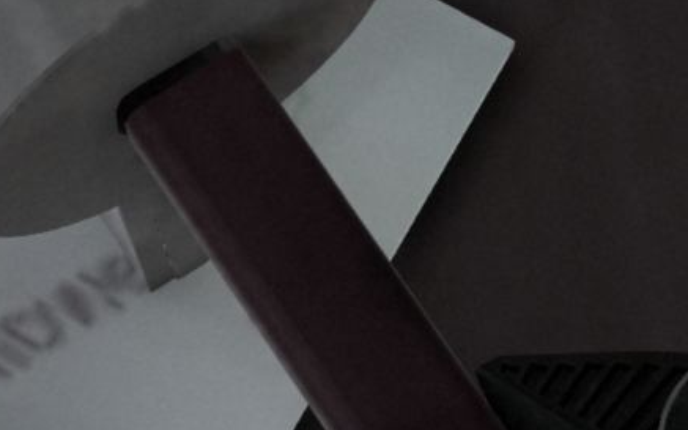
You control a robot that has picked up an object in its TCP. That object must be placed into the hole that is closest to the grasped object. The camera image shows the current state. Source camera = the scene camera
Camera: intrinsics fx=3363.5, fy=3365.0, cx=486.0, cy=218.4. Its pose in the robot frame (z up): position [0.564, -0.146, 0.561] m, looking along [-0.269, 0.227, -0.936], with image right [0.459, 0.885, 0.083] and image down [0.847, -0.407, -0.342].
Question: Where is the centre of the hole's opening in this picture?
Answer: (179, 83)
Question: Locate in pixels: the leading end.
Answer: (186, 95)
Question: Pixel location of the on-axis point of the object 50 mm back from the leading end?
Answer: (373, 368)
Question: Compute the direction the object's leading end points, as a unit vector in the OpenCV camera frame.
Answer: [-0.56, -0.80, 0.21]
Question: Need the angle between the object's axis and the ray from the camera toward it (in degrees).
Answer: 73.0°
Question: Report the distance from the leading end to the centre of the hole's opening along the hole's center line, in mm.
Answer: 2.3 mm
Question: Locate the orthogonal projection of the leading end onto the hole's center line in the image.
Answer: (188, 95)
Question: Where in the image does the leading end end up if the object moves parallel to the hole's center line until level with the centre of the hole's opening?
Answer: (178, 83)
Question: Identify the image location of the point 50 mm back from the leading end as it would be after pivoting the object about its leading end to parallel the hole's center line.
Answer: (372, 366)
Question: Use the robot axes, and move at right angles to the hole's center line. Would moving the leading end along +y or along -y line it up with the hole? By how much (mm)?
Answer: +y, 0.3 mm
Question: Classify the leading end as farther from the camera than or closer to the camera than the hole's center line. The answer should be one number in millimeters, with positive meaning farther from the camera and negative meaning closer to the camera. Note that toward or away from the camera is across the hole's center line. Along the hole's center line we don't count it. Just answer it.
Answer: -0.6
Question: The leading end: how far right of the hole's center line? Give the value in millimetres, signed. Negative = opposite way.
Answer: -0.2
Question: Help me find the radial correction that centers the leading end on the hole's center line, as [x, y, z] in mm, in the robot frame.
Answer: [0.0, 0.3, -0.5]
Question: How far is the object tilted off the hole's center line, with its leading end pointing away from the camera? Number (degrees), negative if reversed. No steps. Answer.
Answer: -1.5
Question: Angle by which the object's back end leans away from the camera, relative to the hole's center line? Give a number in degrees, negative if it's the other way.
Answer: 1.5
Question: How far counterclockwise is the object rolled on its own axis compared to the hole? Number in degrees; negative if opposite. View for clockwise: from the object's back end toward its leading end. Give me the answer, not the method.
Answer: 4.6
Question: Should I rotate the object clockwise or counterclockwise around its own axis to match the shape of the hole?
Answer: Clockwise
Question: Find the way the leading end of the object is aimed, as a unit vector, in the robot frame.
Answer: [-0.99, -0.12, 0.03]
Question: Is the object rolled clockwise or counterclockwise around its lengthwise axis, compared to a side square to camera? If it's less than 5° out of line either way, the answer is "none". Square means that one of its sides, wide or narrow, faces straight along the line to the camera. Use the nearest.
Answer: Clockwise
